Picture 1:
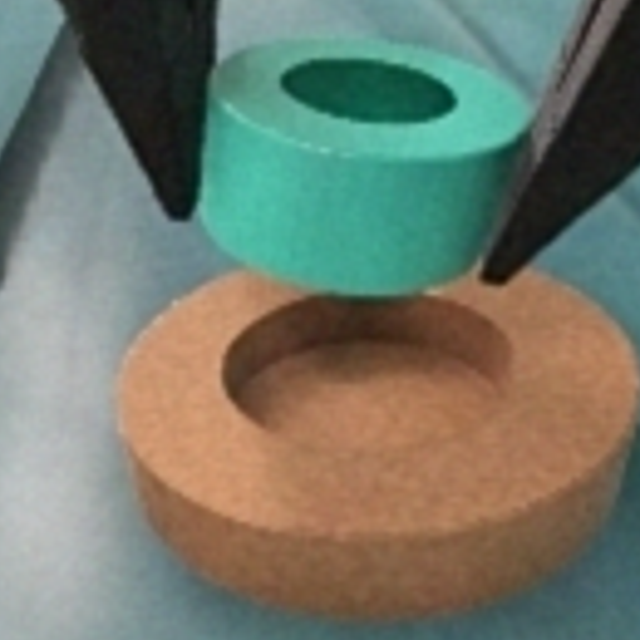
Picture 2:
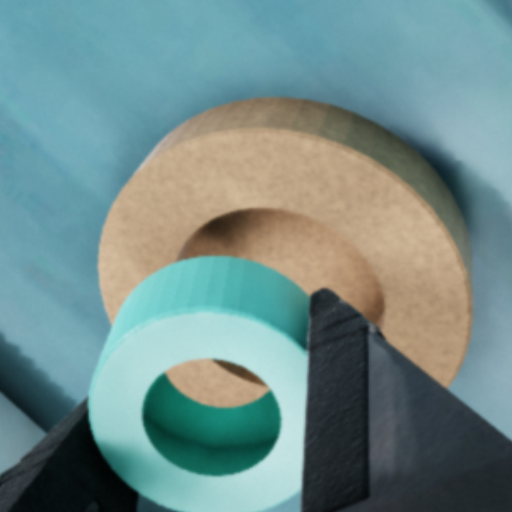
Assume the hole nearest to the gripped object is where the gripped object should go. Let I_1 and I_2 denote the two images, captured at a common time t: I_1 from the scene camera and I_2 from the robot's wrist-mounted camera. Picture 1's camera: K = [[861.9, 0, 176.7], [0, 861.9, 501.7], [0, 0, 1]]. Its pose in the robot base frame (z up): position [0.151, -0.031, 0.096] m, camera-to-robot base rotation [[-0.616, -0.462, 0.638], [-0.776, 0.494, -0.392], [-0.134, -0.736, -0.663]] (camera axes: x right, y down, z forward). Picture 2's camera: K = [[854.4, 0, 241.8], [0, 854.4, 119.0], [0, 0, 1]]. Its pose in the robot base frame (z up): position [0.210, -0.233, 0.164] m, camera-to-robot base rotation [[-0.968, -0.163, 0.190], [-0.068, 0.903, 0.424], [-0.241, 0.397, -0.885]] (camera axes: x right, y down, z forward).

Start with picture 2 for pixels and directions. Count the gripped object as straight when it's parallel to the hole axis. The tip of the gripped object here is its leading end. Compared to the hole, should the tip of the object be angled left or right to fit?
Right.

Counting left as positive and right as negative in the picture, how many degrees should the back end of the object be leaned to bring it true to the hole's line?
8°

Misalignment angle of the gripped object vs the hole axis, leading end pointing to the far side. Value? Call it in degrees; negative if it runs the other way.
8

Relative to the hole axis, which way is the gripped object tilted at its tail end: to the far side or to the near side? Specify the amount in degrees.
8° to the near side
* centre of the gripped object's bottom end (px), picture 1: (341, 220)
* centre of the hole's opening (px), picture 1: (363, 359)
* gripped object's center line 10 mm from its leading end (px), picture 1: (354, 154)
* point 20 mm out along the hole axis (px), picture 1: (364, 243)
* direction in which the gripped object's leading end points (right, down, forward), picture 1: [-0.06, 0.70, 0.71]
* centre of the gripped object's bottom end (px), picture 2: (221, 354)
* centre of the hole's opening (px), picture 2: (275, 303)
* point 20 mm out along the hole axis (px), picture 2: (254, 363)
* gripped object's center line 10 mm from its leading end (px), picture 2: (216, 386)
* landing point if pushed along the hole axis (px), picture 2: (247, 290)
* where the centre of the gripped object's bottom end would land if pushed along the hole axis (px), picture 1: (342, 342)
